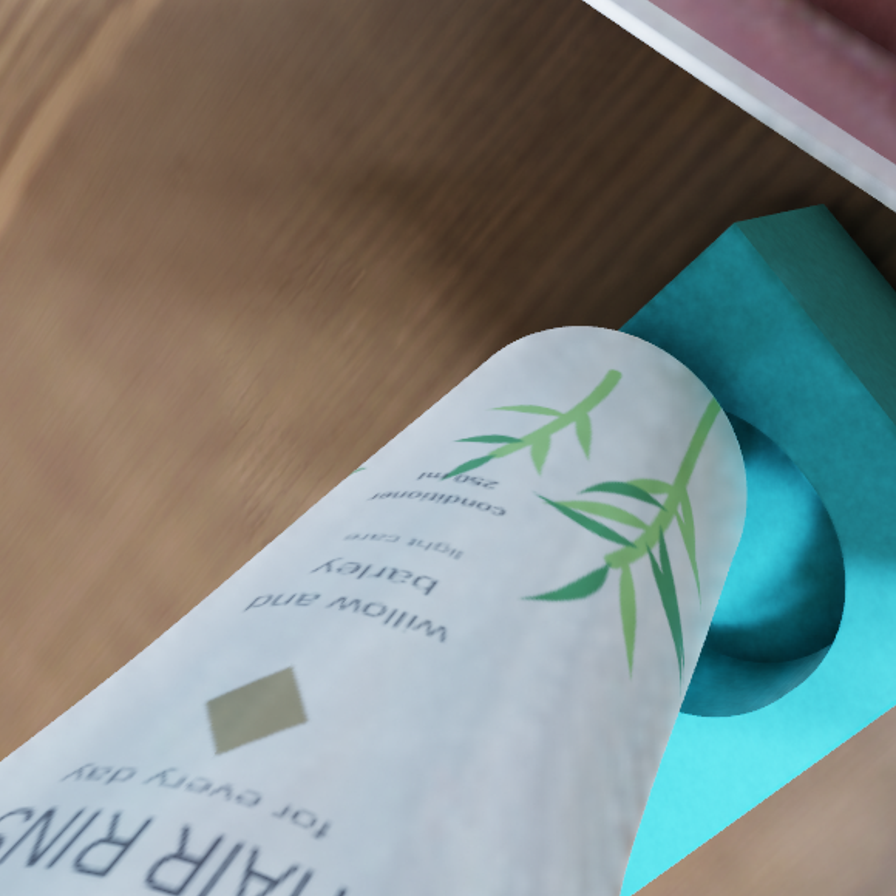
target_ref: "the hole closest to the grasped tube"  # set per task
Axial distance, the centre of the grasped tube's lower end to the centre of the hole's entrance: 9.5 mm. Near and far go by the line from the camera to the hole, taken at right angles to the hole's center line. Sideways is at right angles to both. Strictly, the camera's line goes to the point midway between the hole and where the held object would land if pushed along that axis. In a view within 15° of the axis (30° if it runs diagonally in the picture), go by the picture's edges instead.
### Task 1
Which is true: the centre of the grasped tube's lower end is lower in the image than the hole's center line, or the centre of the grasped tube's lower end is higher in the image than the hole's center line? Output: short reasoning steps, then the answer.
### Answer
Leading end at (596, 474), hole at (687, 558)
Gap along the axis ≈ 9.5 mm
Pushed straight in, it lands at (624, 459)
Its miss has a component of 117.3 px toward the top of the picture
Scale that way ≈ 6.41 px/mm
Offset = 117.3 / 6.41 = 18.3 mm
Answer: Higher
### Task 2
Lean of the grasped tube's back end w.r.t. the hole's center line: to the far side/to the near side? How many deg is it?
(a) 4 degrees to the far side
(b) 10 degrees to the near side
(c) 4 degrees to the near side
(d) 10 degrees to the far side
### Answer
c
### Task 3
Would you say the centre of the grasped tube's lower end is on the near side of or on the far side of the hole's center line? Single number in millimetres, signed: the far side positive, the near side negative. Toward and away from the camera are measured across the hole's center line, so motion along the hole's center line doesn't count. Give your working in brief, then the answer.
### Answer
Leading end at (596, 474), hole at (687, 558)
Gap along the axis ≈ 9.5 mm
Pushed straight in, it lands at (624, 459)
Its miss has a component of 7.4 px to the far side
Scale that way ≈ 5.41 px/mm
Offset = 7.4 / 5.41 = 1.4 mm
Answer: 1.4
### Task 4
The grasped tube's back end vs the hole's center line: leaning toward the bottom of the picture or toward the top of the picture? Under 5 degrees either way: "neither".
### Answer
Down
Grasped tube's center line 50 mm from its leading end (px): (467, 638)
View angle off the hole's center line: 31 degrees
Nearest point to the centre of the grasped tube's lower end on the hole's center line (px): (661, 577)
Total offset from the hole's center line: 18.3 mm
